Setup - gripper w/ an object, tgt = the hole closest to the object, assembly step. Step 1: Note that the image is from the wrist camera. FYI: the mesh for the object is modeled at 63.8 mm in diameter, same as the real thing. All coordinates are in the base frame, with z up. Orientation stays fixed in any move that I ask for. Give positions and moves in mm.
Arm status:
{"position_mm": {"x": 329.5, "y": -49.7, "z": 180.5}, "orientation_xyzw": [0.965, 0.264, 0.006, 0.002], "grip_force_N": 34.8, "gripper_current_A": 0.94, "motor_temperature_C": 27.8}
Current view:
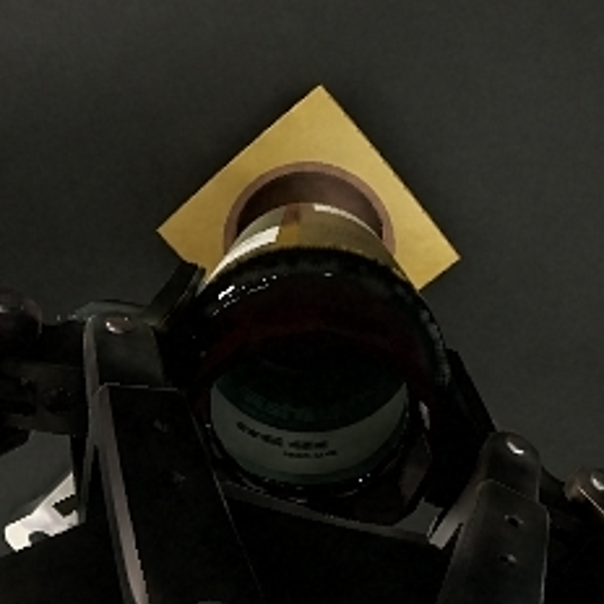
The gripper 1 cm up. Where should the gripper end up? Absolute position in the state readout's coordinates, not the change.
{"x": 329.5, "y": -49.7, "z": 190.5}
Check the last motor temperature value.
27.8 C
